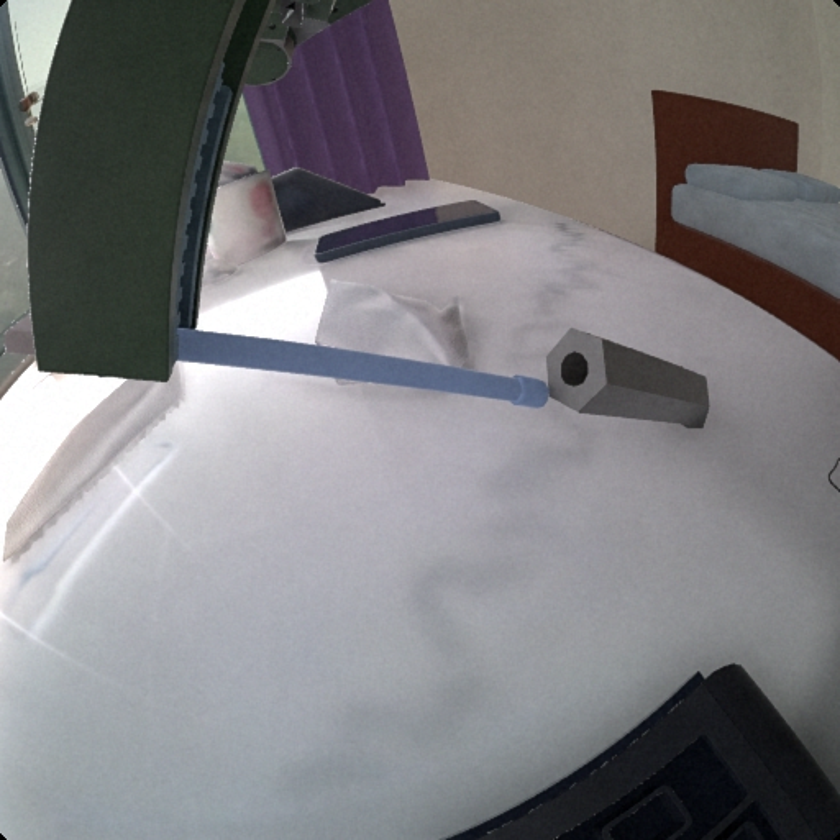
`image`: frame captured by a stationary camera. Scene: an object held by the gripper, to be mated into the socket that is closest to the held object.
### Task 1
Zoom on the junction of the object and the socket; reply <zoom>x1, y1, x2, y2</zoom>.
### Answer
<zoom>410, 260, 610, 460</zoom>
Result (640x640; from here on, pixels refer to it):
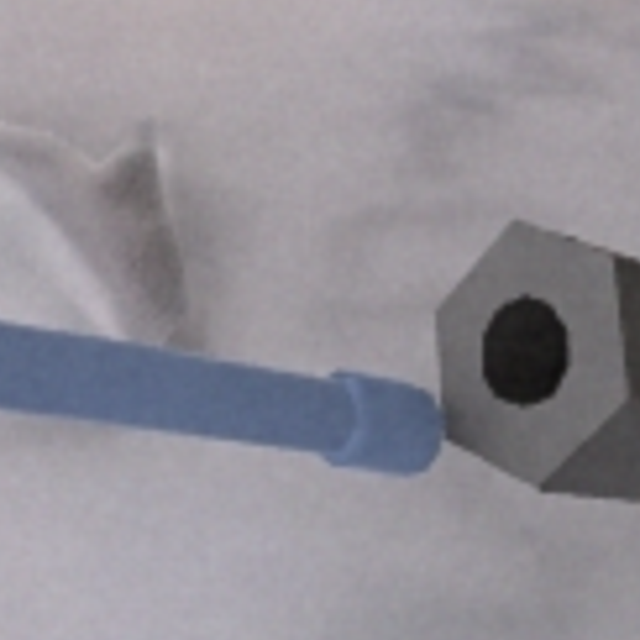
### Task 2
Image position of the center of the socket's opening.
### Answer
(524, 351)
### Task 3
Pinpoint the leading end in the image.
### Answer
(416, 431)
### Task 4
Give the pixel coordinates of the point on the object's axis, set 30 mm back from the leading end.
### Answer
(45, 363)
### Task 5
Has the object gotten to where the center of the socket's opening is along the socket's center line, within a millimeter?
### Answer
Yes
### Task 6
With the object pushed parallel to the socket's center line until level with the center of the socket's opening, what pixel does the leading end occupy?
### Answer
(424, 433)
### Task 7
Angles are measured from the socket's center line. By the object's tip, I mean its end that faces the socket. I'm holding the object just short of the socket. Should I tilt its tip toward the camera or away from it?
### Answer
Away from the camera.
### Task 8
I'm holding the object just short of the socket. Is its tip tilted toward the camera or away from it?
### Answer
Toward the camera.
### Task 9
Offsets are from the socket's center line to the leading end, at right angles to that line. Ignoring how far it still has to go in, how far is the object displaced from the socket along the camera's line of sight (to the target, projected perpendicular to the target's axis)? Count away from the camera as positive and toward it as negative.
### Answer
+8 mm
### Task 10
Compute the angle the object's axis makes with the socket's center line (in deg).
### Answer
5°
